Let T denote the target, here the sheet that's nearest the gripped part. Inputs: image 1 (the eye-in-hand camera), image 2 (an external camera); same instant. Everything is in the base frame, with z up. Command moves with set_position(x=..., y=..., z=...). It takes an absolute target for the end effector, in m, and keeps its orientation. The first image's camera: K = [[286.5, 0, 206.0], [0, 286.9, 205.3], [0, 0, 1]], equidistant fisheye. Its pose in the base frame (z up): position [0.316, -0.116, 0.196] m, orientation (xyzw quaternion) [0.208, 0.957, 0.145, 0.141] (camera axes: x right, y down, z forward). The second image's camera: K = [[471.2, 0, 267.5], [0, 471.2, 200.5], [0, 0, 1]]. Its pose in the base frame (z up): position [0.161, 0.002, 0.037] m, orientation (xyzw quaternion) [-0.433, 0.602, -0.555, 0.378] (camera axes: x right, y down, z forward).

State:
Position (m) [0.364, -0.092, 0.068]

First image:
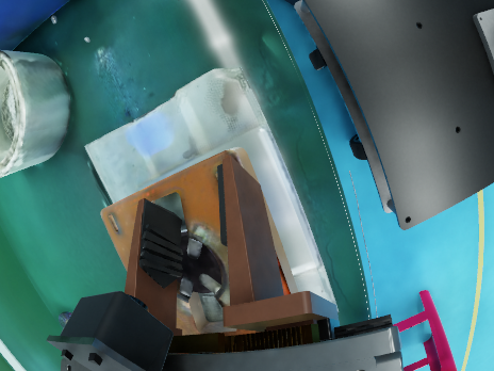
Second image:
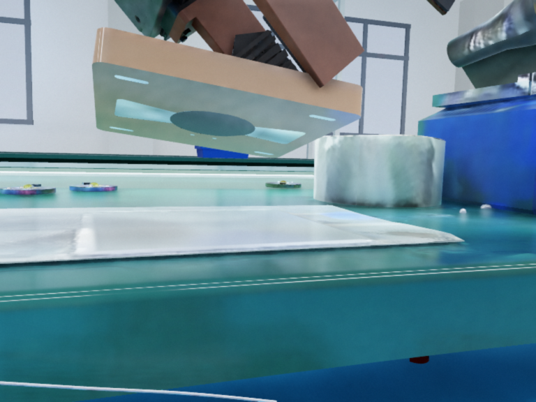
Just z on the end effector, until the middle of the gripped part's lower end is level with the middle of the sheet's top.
set_position(x=0.364, y=-0.092, z=0.020)
